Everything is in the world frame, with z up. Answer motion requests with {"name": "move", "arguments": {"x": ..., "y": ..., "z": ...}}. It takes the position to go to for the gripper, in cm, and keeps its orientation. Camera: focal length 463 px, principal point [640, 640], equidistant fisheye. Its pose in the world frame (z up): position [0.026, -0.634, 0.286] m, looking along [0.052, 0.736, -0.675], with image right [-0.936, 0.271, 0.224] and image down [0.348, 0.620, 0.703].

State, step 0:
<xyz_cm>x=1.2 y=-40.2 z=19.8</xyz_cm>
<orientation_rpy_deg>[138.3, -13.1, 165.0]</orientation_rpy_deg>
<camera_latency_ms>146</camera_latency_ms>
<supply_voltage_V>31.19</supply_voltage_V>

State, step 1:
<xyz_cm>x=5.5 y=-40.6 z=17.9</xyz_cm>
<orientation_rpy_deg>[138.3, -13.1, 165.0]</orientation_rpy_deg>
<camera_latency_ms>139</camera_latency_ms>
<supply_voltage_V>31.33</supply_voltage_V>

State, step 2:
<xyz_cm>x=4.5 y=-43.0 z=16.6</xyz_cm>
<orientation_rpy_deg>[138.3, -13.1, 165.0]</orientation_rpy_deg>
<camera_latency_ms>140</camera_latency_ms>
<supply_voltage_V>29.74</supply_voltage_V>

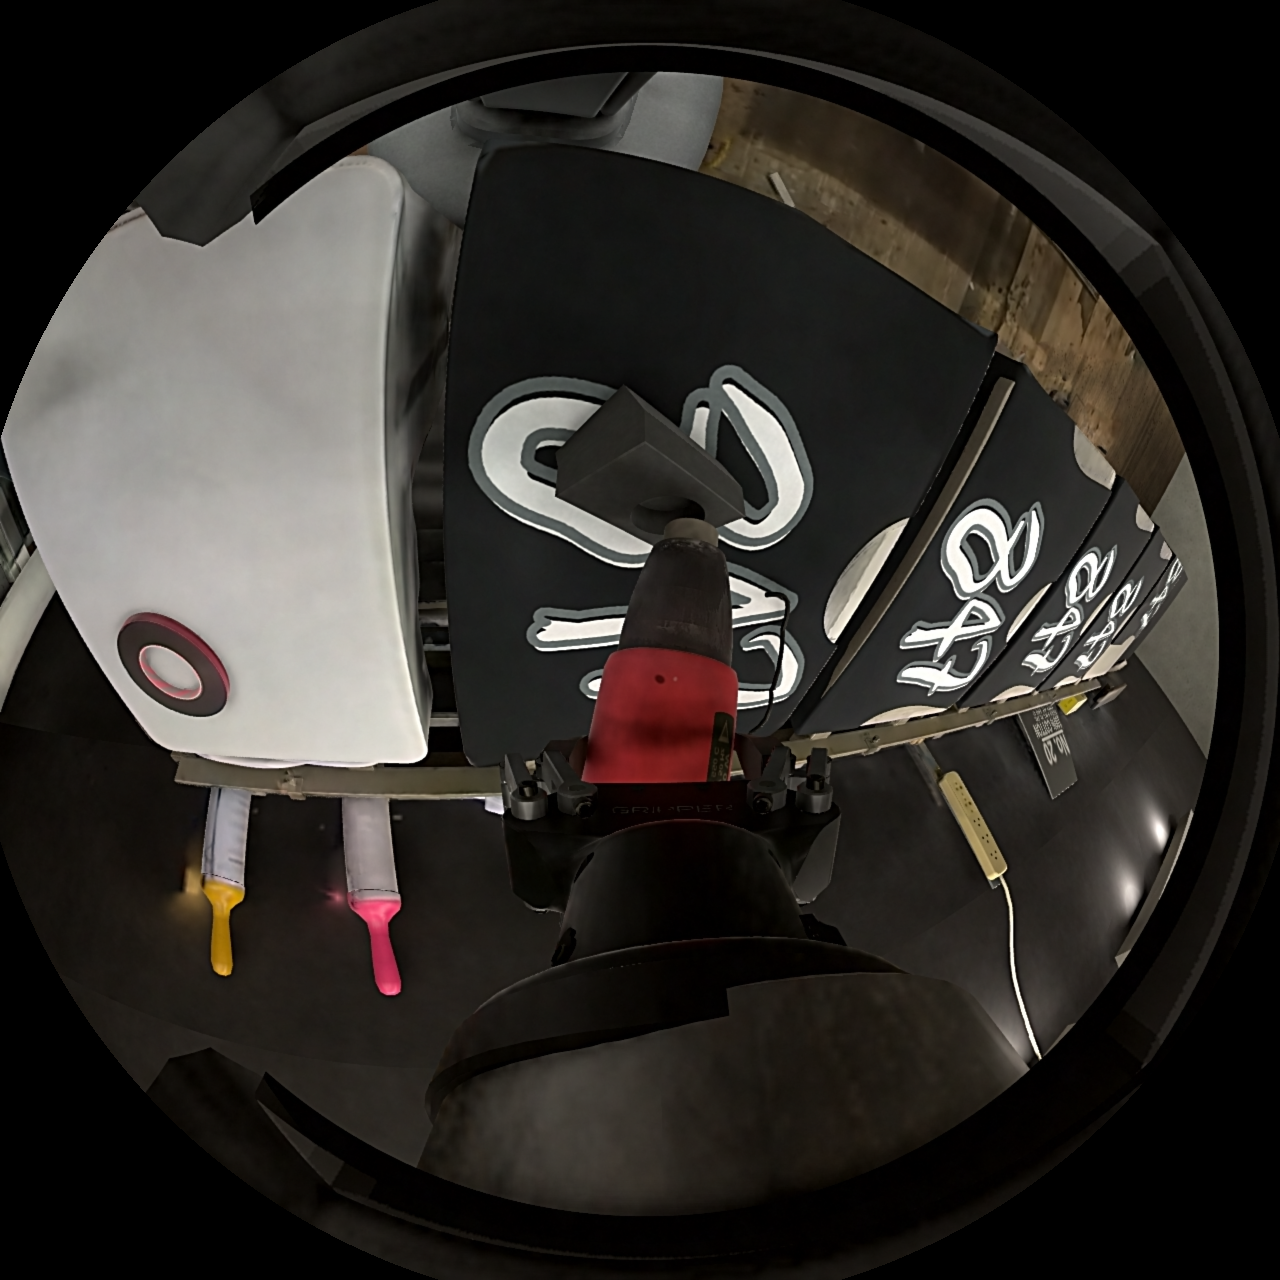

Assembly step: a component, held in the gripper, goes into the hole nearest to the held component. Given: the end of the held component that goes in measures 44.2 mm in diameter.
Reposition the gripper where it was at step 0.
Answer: {"name": "move", "arguments": {"x": 1.2, "y": -40.2, "z": 19.8}}

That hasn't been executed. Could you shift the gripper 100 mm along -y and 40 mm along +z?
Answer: {"name": "move", "arguments": {"x": 4.5, "y": -53.0, "z": 20.6}}

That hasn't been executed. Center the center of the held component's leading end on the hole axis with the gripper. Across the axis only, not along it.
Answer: {"name": "move", "arguments": {"x": 5.9, "y": -42.4, "z": 15.8}}
